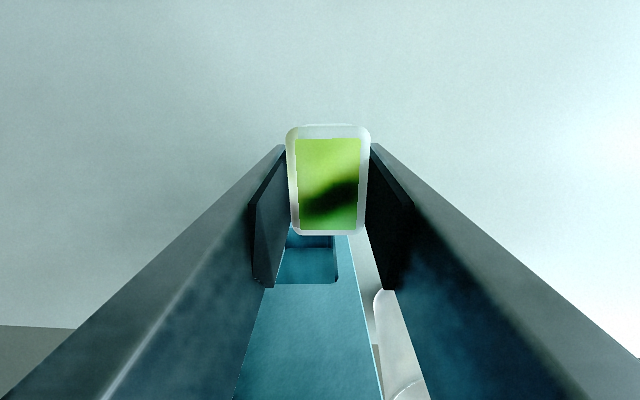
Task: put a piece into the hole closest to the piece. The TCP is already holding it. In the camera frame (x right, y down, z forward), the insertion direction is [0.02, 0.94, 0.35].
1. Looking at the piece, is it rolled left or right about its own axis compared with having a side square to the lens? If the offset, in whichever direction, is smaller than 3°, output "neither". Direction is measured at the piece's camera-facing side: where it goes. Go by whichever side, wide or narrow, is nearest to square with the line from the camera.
neither
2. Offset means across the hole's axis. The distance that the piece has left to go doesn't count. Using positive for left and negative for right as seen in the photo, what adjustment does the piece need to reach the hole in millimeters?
+14 mm
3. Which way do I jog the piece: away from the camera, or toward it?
toward
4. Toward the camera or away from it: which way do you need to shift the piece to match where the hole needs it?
Toward
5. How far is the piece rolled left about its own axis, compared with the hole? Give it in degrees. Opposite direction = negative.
1
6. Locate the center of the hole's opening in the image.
(303, 241)
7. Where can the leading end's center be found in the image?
(327, 208)
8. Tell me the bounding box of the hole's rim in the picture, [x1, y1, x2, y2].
[252, 216, 339, 284]
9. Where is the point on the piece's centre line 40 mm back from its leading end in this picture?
(327, 132)
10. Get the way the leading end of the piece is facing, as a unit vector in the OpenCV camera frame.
[0.02, 0.93, 0.37]
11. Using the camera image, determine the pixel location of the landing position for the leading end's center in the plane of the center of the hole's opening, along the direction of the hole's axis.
(327, 235)
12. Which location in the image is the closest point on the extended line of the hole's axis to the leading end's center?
(301, 213)
